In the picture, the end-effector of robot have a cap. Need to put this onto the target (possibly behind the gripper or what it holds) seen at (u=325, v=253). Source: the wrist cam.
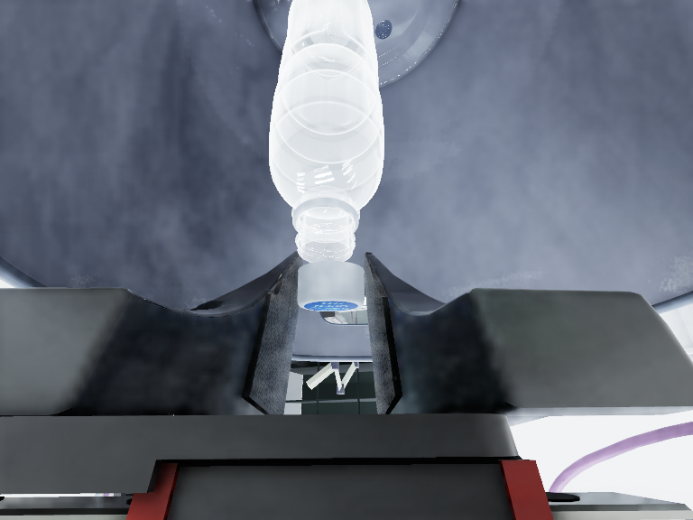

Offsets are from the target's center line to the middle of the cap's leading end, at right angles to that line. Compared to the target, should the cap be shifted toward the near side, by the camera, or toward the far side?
Toward the near side, 9.1 mm.
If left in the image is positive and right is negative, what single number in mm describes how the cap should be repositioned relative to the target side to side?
+2.8 mm
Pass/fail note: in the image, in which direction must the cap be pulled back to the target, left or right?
Left
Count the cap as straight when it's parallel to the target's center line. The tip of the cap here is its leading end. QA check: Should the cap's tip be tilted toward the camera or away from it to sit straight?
The tip should be tilted 8° away from the camera.
